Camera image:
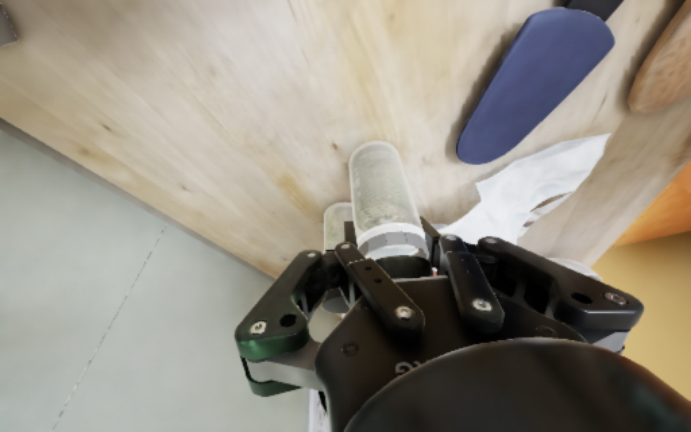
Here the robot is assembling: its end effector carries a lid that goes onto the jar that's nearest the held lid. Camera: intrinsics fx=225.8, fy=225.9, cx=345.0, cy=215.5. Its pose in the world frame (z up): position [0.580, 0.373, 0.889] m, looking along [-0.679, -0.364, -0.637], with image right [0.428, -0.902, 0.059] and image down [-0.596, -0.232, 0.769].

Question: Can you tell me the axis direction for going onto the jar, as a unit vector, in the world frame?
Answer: [0.00, 0.00, -1.00]
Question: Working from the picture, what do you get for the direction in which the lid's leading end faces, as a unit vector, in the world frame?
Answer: [0.05, 0.03, -1.00]
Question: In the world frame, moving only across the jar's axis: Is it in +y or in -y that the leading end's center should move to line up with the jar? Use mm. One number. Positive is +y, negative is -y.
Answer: 3.1
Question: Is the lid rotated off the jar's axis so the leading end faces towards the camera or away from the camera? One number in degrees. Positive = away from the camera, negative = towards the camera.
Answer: -3
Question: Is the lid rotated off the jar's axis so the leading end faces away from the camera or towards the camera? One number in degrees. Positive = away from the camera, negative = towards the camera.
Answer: -3
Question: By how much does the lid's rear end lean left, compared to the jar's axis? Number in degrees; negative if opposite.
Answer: 0
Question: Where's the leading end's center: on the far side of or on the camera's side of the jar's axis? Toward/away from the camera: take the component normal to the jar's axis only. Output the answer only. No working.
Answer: Far side
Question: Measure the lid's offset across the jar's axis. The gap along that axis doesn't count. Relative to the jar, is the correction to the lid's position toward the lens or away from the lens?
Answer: Toward the lens
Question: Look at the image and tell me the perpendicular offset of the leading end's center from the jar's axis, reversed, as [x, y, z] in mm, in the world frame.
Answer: [7.5, 3.1, 0.0]
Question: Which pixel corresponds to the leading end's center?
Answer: x=391, y=272
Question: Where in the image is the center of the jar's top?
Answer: x=393, y=262
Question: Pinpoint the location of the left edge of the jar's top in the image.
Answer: x=359, y=268
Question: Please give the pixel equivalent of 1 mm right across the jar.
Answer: 1.6
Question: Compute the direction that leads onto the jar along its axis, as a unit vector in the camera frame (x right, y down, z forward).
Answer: [-0.06, -0.77, 0.64]
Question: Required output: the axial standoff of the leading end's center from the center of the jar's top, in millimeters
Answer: 3.1 mm
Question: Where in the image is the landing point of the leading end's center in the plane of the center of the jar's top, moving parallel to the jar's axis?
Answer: x=390, y=268
